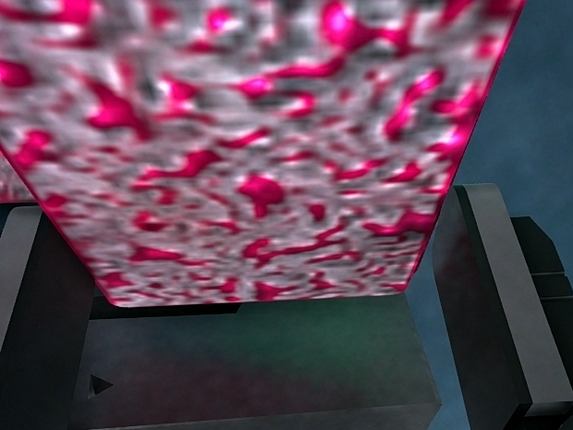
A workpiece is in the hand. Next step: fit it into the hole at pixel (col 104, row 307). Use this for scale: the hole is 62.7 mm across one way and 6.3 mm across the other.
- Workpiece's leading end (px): (267, 292)
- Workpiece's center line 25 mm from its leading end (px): (261, 235)
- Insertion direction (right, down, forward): [-0.13, 0.70, 0.70]
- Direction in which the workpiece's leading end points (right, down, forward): [0.01, 0.49, 0.87]
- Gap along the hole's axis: 13.1 mm
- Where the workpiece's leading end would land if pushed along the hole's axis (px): (262, 329)
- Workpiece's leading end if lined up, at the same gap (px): (98, 268)
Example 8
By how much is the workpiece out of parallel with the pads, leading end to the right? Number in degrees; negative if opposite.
-1
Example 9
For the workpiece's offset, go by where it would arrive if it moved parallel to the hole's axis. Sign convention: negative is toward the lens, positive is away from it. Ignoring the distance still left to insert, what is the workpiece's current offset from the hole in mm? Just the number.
-7.0
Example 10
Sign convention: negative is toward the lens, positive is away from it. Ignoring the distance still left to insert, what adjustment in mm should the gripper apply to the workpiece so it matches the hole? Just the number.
7.0
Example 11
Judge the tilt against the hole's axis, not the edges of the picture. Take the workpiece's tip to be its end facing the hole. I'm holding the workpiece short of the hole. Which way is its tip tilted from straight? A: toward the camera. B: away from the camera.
B
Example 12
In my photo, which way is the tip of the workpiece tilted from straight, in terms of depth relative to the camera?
Away from the camera
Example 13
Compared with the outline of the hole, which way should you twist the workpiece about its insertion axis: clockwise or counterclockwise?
Twist it counterclockwise.
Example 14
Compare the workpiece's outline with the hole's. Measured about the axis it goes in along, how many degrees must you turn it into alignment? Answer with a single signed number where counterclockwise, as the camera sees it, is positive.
+5 degrees
